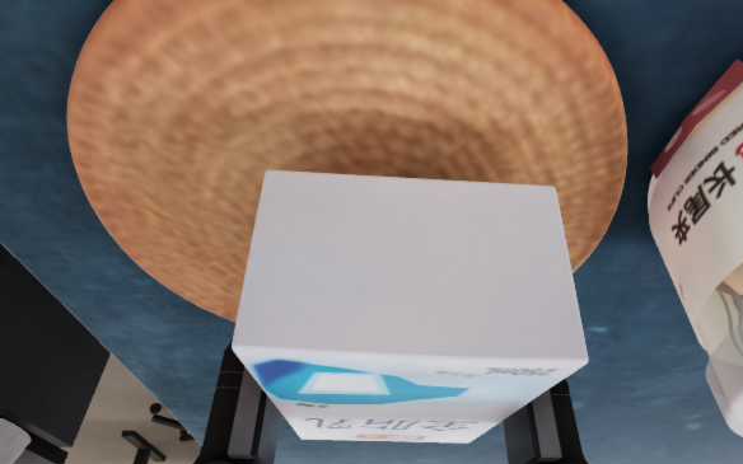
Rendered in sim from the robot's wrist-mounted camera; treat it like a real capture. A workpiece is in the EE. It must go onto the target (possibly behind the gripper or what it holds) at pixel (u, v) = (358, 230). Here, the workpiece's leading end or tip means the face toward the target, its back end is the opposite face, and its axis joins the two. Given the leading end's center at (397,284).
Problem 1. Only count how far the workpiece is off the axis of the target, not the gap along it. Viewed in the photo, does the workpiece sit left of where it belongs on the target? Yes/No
No
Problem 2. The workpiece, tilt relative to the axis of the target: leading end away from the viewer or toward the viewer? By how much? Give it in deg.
8° toward
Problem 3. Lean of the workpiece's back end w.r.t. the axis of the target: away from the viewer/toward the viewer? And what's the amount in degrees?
8° away
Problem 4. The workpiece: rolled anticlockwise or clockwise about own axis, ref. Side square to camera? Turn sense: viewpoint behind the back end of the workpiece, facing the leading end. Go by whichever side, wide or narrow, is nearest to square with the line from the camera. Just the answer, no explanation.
Clockwise
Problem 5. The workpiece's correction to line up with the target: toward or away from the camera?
Toward
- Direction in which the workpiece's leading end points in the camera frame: [0.00, -0.87, 0.50]
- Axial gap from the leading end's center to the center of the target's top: 9.2 mm
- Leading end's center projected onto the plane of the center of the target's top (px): (397,261)
